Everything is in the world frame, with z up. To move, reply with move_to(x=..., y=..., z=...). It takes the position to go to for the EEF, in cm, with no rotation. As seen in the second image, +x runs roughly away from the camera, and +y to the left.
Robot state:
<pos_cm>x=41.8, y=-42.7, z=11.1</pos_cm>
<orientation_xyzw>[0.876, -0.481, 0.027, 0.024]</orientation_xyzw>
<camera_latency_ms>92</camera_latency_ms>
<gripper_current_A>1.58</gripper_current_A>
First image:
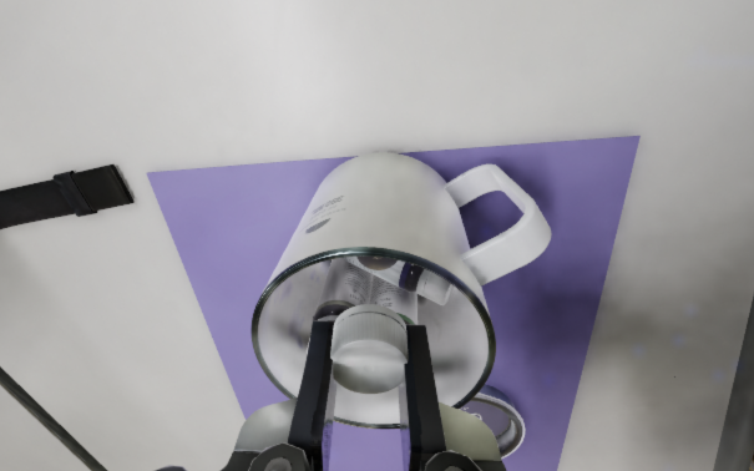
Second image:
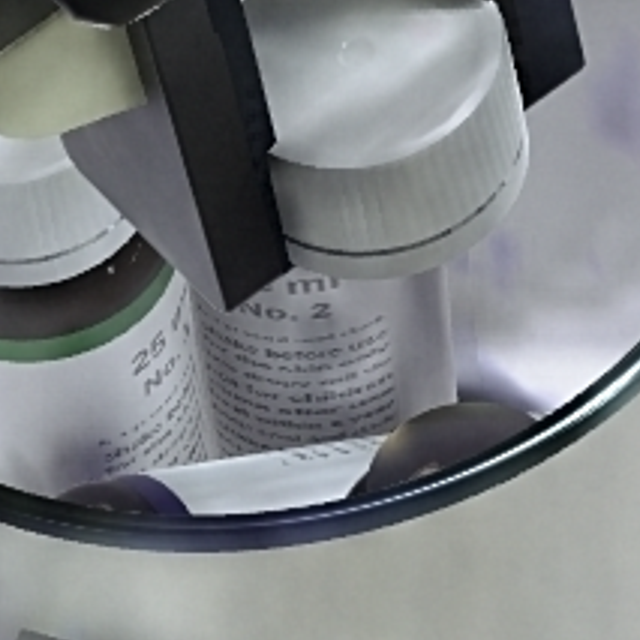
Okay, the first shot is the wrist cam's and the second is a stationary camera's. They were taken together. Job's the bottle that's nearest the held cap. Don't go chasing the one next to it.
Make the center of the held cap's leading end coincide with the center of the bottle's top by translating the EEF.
move_to(x=41.2, y=-43.1, z=7.8)
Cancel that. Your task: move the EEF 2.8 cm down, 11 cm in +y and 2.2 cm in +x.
move_to(x=44.0, y=-31.7, z=8.3)
